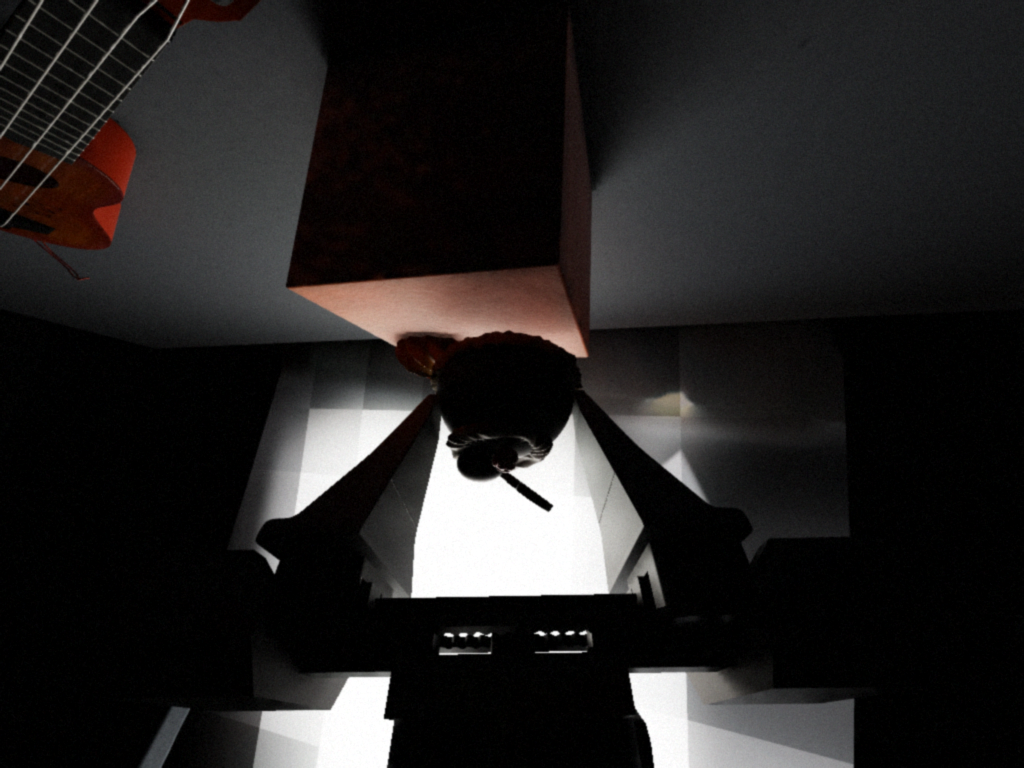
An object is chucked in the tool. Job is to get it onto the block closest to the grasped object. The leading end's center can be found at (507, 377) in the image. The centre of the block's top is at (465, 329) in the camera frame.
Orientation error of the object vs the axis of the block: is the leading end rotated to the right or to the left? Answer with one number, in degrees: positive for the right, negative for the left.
-1
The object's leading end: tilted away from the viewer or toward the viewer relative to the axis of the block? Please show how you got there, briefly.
If it were straight, the object would be seen about 78° from end-on
It's seen about 57° from end-on
Its rear end leans 78 - 57 = 21° toward the viewer, so its leading end points away from the viewer
=> Away
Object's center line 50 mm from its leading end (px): (505, 489)
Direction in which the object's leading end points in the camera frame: [0.00, -0.84, 0.54]
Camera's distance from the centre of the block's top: 17.6 cm
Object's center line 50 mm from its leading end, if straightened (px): (499, 494)
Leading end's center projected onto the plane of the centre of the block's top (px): (509, 332)
